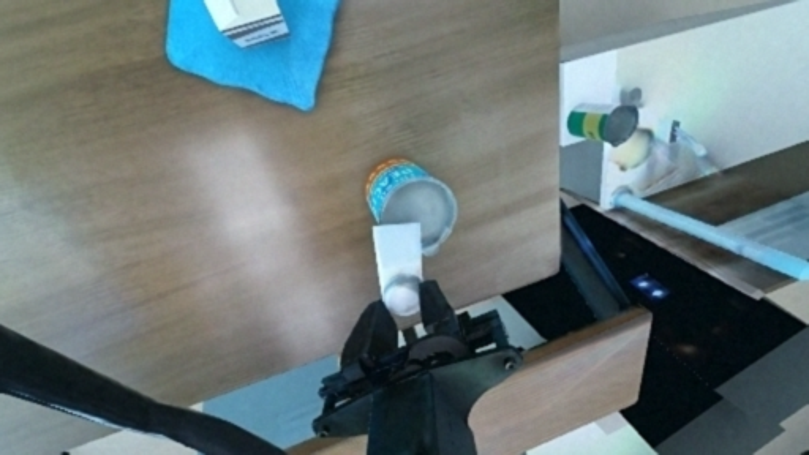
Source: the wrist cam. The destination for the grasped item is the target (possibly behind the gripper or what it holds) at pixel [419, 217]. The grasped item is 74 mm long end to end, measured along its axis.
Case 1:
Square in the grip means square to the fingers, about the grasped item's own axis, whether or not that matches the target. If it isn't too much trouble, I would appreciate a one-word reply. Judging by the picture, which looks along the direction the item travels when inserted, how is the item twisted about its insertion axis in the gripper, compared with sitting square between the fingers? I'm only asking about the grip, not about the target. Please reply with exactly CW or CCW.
CW
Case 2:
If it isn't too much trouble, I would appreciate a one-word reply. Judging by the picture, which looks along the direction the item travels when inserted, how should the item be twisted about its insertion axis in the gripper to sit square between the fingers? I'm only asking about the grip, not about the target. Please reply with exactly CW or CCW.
CCW
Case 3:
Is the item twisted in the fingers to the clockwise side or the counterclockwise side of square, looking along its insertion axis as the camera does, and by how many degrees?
the clockwise side, 25 degrees
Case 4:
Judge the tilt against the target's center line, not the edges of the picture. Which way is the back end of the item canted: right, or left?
It's canted left.
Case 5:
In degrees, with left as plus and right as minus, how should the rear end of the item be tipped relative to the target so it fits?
-9°
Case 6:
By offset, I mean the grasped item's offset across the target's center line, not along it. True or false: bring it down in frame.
False
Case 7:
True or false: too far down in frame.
True
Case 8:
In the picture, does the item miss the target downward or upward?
It misses downward in the picture.
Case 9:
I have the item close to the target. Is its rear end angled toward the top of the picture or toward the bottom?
Bottom
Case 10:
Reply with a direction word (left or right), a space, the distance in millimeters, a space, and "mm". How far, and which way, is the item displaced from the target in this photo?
left 19.7 mm
